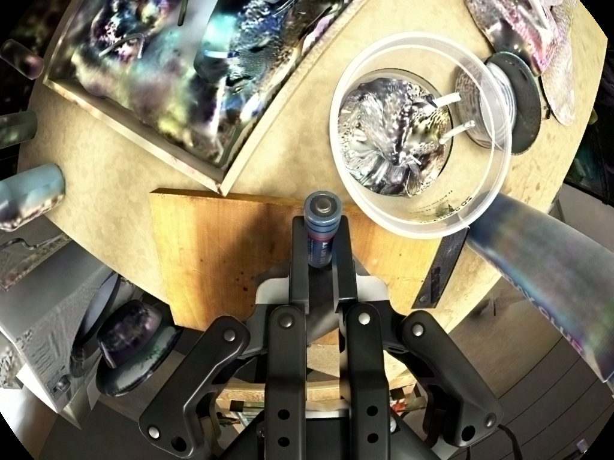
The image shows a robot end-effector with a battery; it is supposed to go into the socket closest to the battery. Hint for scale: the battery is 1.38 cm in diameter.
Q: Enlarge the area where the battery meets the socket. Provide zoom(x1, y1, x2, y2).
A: zoom(270, 160, 410, 300)
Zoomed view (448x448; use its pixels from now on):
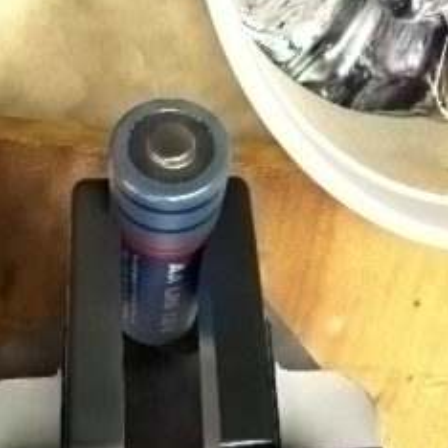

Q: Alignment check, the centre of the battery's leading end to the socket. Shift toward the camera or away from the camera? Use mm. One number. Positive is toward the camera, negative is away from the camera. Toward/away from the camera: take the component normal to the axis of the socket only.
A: 1.8

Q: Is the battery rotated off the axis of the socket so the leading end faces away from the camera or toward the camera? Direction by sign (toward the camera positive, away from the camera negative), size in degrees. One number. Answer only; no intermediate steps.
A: -15

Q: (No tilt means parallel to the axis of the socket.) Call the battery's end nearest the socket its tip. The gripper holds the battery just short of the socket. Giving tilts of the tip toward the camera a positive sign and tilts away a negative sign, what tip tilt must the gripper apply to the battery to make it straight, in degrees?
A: +15°

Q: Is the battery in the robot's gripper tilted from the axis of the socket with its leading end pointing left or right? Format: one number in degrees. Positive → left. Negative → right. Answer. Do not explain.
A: 9

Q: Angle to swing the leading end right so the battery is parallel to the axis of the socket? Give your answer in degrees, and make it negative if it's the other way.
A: 9

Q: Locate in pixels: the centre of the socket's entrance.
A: [183, 315]

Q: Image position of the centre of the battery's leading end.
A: [155, 306]

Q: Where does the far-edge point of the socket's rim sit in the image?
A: [173, 281]

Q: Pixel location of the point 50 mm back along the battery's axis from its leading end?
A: [171, 141]

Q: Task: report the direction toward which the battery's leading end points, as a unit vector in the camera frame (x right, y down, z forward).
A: [0.01, 0.46, 0.89]

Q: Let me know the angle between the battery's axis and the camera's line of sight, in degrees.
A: 21 degrees

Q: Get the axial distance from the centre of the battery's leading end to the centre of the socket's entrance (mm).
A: 2.4 mm

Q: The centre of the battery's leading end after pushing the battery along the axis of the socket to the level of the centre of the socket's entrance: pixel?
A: [157, 314]

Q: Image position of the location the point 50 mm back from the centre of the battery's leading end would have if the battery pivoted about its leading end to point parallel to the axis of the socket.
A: [82, 79]
